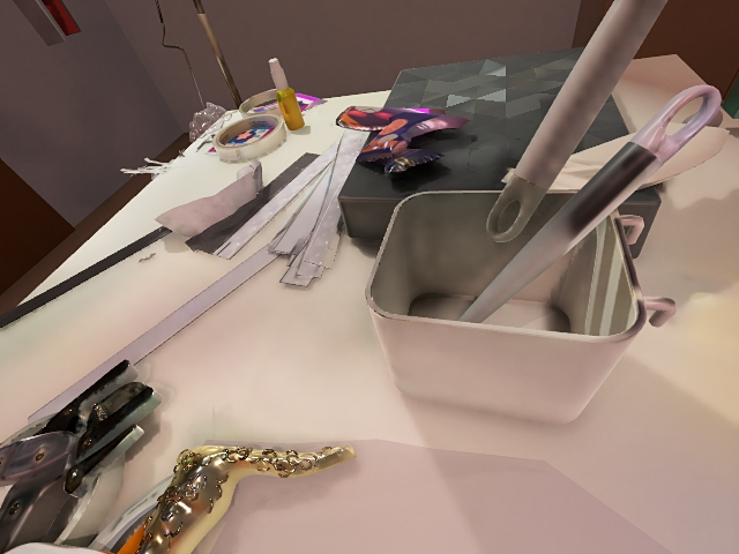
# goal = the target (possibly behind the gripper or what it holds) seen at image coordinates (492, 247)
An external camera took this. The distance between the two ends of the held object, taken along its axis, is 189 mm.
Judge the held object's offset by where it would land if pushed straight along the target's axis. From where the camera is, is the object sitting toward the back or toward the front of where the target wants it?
back
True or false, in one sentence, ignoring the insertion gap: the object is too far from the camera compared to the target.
True, it is too far from the camera.
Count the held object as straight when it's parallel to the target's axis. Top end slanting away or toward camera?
away
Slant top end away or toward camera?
toward
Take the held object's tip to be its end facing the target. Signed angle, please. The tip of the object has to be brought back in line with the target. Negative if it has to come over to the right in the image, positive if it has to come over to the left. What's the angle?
-24°
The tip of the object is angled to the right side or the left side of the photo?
It is angled to the left side.
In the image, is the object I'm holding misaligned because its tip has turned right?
No
